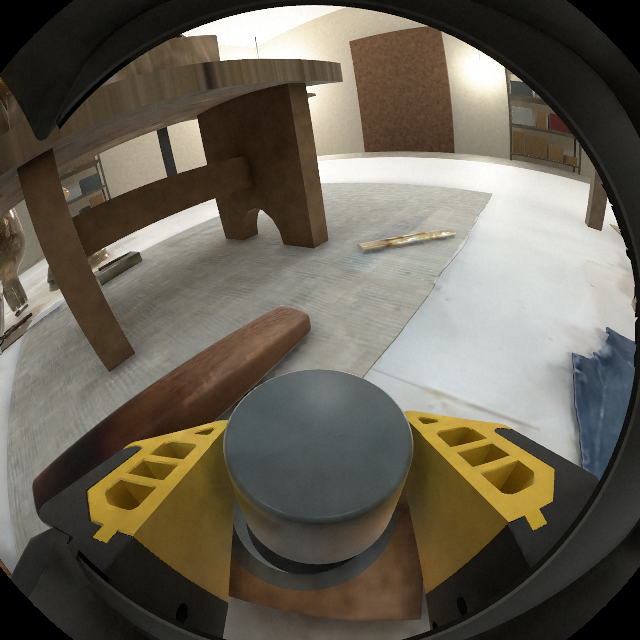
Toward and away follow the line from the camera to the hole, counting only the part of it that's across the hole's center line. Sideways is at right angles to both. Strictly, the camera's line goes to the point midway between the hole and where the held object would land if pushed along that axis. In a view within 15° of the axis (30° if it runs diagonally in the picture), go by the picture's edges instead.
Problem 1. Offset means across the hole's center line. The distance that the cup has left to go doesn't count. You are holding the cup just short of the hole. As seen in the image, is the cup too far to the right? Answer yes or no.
Yes
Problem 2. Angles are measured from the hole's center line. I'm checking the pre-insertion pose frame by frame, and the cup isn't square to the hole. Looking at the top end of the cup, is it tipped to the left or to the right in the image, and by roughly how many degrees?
To the right, about 8.6°
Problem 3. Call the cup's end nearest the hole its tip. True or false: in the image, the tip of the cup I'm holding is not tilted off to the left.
False
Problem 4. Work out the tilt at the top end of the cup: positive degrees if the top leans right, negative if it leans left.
+8.6°
